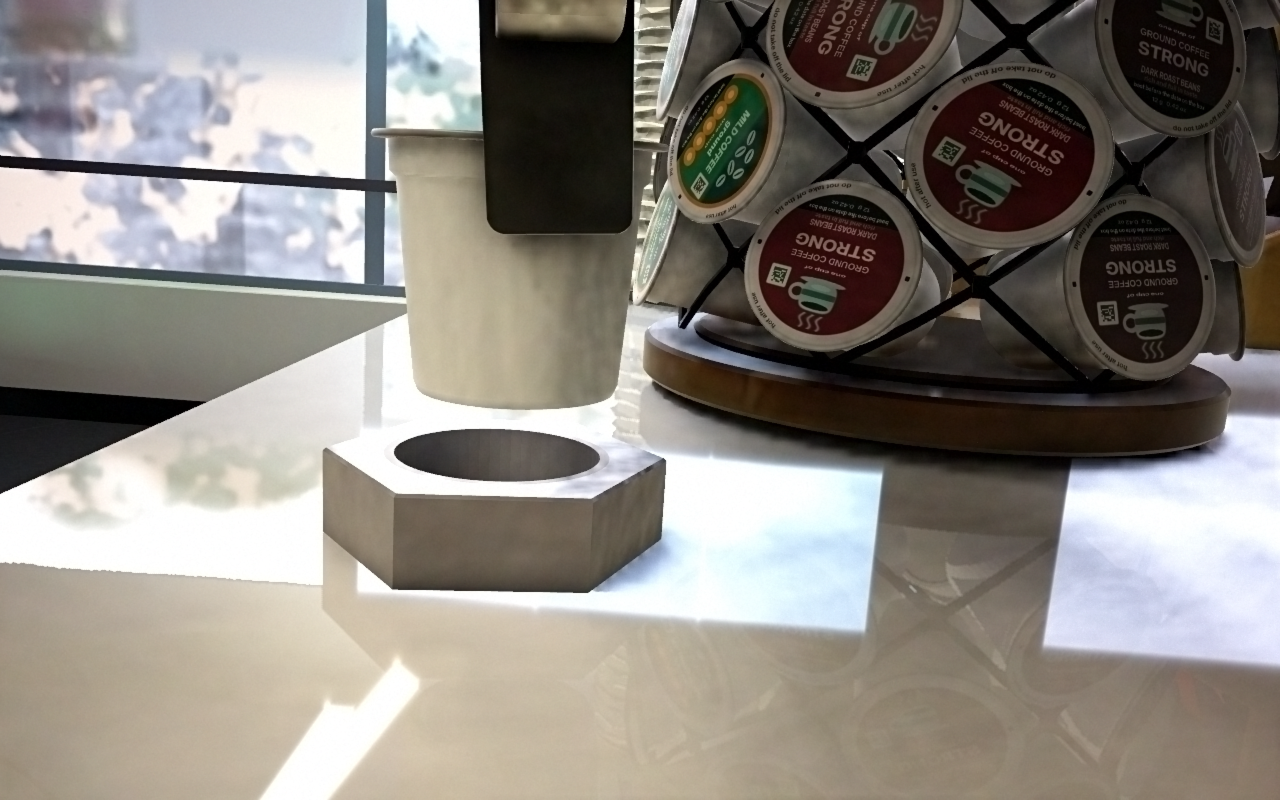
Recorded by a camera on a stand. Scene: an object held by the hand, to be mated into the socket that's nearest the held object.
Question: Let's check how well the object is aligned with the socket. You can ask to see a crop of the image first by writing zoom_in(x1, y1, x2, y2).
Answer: zoom_in(280, 180, 710, 610)
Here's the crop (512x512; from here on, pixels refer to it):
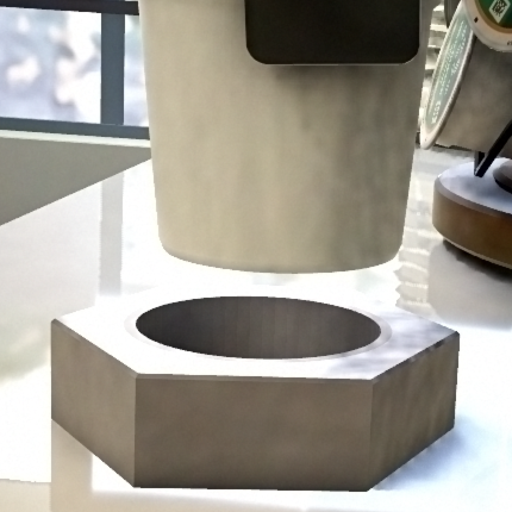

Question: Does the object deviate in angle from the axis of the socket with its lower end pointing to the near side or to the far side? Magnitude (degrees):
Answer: 0°

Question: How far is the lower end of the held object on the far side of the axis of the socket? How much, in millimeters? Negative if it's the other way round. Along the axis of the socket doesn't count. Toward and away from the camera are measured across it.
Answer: -11.2

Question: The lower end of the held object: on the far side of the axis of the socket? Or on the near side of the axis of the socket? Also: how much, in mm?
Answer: near side, 11.2 mm

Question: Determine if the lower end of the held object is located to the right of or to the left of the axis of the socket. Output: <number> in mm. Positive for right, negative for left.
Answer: 2.9

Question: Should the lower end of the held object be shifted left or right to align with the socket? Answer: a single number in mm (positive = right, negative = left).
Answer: -2.9

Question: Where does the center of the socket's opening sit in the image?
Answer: (259, 324)

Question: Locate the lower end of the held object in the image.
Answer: (281, 250)

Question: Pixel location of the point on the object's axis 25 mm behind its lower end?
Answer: (285, 85)

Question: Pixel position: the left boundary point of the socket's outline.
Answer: (135, 320)

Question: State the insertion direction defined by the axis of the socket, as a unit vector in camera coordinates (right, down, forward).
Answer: [-0.06, 0.98, 0.20]

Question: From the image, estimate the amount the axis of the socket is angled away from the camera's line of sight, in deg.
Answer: 75°

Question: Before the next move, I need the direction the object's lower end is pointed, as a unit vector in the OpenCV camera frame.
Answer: [-0.05, 0.98, 0.21]

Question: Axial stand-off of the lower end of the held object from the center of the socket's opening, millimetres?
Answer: 14.7 mm

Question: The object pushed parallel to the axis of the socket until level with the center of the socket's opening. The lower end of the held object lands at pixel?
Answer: (277, 344)
